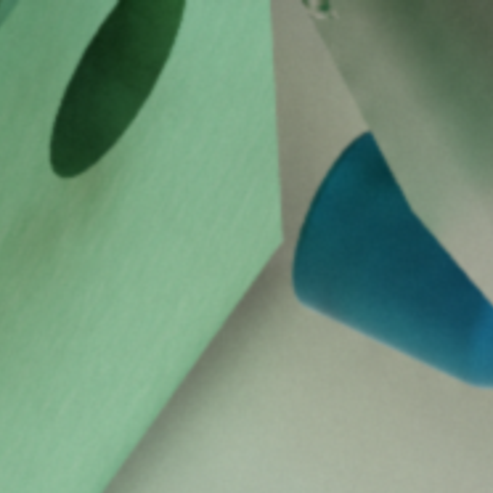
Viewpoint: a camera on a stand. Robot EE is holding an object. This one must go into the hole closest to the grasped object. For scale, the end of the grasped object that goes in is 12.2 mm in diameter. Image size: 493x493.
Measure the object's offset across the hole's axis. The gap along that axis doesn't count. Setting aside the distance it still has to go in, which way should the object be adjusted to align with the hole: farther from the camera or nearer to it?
Nearer

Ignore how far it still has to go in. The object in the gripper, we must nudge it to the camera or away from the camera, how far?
To the camera, 1.6 mm.

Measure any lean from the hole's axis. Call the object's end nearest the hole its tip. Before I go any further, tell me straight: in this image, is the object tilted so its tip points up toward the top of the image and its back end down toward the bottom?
No

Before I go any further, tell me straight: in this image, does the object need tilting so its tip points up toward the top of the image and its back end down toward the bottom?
Yes

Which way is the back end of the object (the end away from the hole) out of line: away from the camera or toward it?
Toward it
